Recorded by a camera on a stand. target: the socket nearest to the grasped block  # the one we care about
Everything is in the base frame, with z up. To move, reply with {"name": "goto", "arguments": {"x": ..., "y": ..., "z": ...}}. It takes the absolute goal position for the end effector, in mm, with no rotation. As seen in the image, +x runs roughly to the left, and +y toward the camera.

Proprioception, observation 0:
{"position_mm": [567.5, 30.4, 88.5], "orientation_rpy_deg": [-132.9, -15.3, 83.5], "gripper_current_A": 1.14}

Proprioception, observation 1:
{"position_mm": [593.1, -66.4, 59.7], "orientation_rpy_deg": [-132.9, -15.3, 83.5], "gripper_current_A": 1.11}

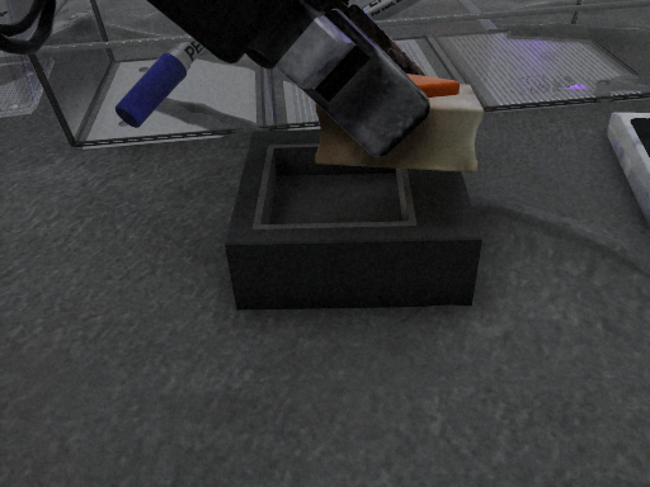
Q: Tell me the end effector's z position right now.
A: 59.7
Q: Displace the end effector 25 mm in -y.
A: {"name": "goto", "arguments": {"x": 593.1, "y": -91.4, "z": 59.7}}
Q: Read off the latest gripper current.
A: 1.11 A
